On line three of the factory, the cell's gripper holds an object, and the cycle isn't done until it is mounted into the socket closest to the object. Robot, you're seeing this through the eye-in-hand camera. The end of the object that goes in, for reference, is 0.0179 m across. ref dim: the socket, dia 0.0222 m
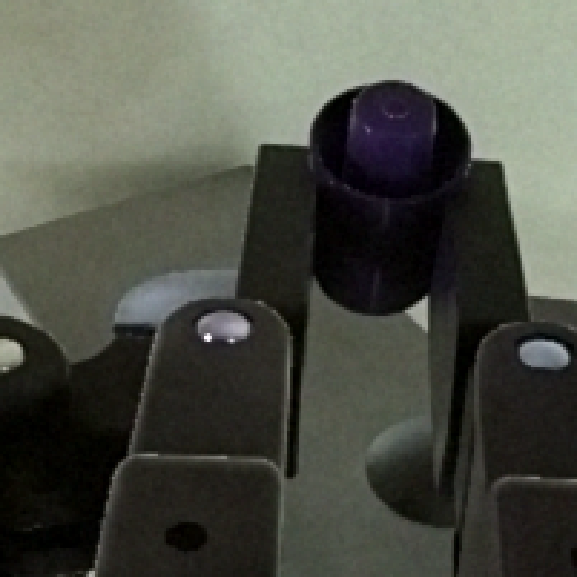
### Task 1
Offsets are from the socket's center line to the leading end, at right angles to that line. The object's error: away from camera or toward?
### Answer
Away from the camera.

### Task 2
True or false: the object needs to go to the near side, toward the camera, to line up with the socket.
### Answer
True

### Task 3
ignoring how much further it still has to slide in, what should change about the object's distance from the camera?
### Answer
make it closer

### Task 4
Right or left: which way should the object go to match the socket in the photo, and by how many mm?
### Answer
Right, 13.1 mm

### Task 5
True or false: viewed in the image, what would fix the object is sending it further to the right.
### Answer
True

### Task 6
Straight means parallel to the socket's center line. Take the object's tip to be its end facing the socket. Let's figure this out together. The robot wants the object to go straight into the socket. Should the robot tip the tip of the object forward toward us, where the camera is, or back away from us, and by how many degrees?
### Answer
Forward toward us, 17 degrees.

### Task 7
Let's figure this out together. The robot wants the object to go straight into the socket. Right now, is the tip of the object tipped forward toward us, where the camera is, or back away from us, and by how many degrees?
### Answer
Back away from us, 17 degrees.
